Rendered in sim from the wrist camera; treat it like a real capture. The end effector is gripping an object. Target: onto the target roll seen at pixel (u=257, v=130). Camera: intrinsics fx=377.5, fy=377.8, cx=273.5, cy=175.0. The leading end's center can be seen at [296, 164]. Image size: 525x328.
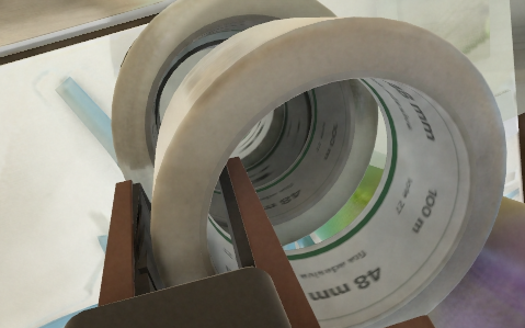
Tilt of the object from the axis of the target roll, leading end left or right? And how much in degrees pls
0 deg

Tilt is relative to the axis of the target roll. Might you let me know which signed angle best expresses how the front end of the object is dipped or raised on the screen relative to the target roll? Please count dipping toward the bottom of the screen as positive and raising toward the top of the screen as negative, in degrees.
-6°

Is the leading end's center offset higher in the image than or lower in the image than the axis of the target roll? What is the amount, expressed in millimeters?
Lower, 12.1 mm

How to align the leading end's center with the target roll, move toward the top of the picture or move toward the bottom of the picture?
Up

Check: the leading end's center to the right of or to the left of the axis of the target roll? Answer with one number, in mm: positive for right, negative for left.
13.1

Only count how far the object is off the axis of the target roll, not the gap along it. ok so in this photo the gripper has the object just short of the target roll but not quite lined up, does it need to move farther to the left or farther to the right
farther to the left
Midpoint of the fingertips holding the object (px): [188, 202]
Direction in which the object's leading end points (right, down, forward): [-0.25, -0.37, 0.89]
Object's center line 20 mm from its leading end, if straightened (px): [315, 178]
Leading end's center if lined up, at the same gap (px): [263, 134]
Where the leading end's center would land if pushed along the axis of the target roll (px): [289, 158]
